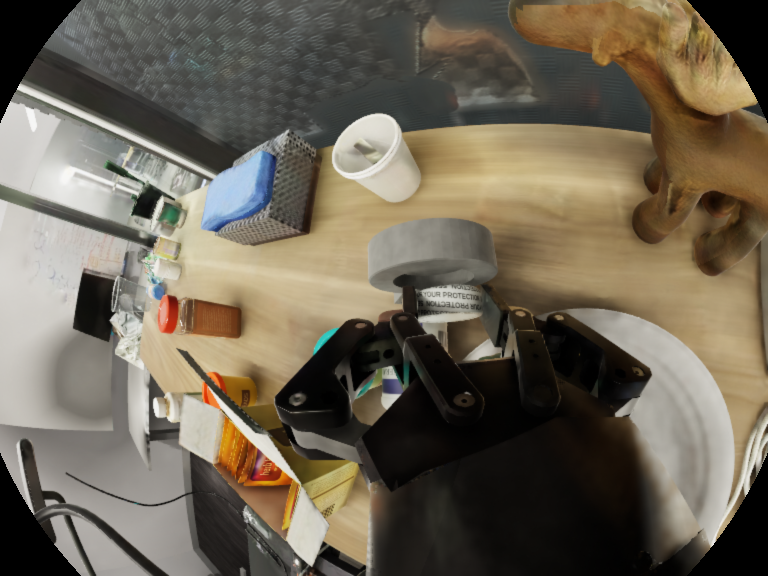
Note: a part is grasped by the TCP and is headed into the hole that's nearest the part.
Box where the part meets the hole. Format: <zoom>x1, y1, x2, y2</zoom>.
<zoom>340, 190, 540, 390</zoom>
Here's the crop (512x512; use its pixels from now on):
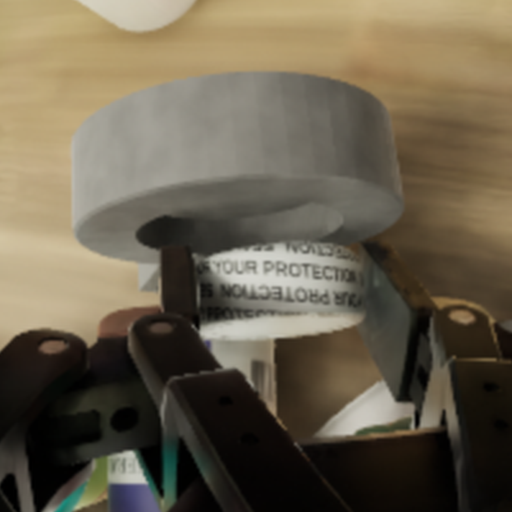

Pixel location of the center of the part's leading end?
(275, 262)

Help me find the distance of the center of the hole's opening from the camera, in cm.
16.2 cm

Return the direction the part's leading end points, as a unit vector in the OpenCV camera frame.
[-0.03, -0.97, 0.25]

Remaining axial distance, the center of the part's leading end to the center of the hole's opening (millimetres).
5 mm

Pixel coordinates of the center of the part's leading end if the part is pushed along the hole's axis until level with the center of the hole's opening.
(273, 239)

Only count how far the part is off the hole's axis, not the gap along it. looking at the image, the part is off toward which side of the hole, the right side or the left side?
the right side

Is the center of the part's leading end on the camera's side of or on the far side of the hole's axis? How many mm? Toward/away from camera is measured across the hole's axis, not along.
Hard to tell from this view: probably between 4 mm to the far side and 14 mm to the far side. A closer look or another angle would help.

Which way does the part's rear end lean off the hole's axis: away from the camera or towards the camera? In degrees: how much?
towards, 1 degree

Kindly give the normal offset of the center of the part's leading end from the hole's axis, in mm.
13 mm
